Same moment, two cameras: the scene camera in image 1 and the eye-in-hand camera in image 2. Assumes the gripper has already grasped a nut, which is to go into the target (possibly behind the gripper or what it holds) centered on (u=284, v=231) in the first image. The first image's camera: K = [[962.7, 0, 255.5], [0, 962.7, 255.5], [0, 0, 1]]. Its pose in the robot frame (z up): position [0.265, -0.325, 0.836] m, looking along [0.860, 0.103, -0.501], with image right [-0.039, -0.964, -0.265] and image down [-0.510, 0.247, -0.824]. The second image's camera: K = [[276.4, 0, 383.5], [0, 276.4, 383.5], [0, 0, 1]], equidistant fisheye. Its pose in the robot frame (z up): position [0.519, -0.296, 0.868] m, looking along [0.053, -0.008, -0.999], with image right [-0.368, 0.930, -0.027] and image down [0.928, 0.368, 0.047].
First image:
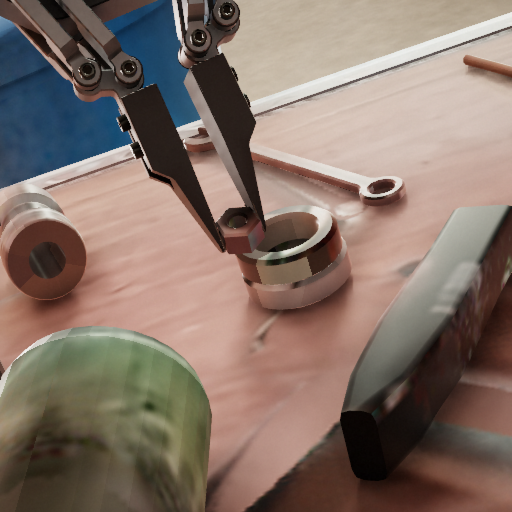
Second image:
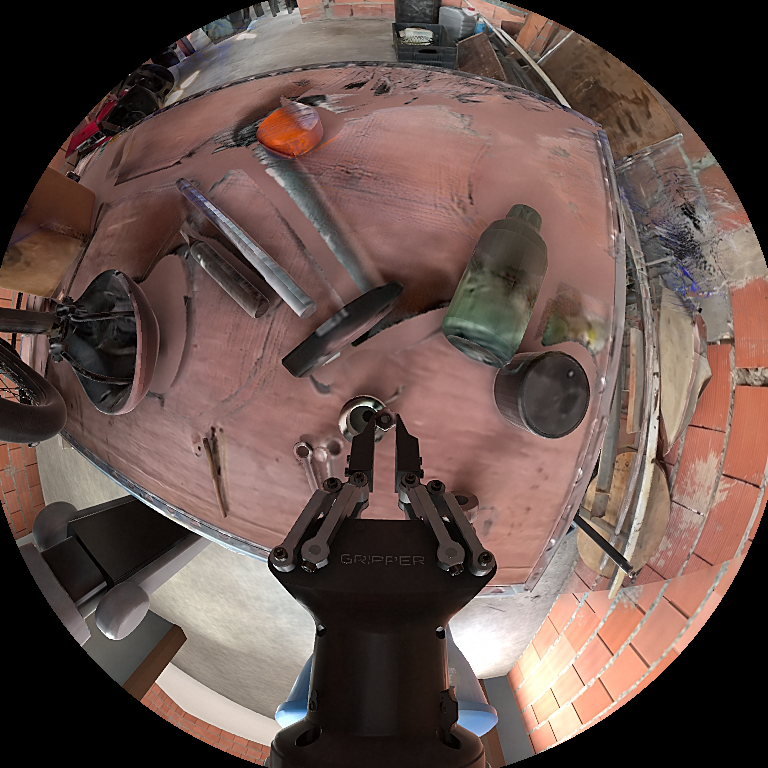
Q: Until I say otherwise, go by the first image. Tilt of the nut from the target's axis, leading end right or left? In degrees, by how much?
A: 2.7° left
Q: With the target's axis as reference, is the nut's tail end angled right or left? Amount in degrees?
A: 2.7° right
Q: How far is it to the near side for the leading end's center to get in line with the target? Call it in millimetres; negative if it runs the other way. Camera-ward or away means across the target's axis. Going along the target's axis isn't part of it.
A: -6.7
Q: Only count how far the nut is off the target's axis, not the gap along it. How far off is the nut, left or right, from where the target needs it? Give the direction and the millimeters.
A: 14.7 mm left
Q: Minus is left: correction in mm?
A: 14.7 mm
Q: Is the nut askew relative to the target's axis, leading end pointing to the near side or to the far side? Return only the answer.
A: far side
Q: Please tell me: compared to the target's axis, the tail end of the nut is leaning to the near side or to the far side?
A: near side
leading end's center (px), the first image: (242, 240)
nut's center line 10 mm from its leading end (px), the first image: (237, 220)
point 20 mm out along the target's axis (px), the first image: (269, 183)
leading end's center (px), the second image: (385, 420)
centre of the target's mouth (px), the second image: (363, 421)
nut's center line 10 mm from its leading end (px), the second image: (385, 418)
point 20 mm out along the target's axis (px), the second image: (360, 427)
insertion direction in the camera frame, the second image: [0.03, -0.05, 1.00]
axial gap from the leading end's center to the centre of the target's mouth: 5.4 mm
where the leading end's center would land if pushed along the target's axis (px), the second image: (385, 418)
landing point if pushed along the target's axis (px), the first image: (246, 253)
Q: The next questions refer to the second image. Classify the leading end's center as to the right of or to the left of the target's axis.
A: right
